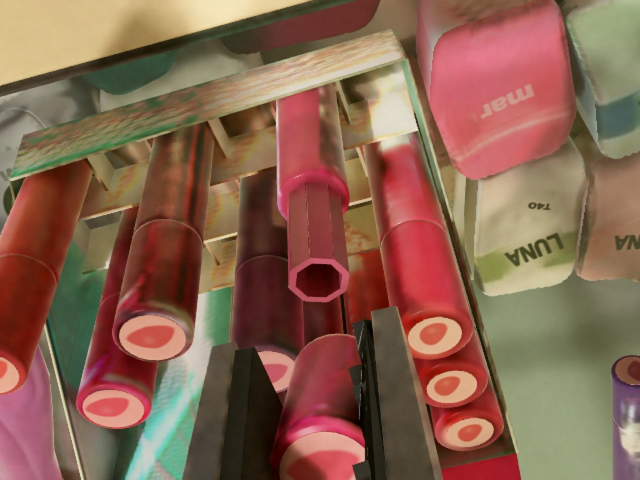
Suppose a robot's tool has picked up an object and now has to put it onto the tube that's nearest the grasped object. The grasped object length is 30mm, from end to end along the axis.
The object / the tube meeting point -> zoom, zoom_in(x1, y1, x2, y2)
zoom_in(160, 160, 480, 480)
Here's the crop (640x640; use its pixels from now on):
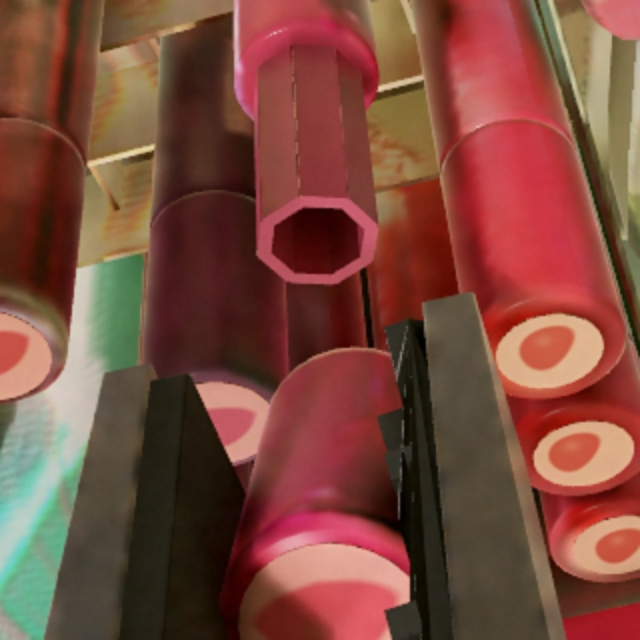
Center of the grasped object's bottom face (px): (359, 432)
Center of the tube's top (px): (316, 241)
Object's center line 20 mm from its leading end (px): (344, 551)
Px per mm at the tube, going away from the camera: 7.1
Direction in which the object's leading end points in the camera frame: [0.08, -0.29, 0.95]

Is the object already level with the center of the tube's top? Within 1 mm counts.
No
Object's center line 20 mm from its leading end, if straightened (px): (376, 626)
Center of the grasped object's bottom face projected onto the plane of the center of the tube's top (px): (342, 242)

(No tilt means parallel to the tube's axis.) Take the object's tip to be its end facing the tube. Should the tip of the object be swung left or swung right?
It should be swung left.

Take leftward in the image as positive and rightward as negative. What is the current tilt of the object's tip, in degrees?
-6°

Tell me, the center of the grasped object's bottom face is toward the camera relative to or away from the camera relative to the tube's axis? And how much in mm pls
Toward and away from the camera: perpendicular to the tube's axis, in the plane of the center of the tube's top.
0 mm

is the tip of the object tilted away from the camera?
yes
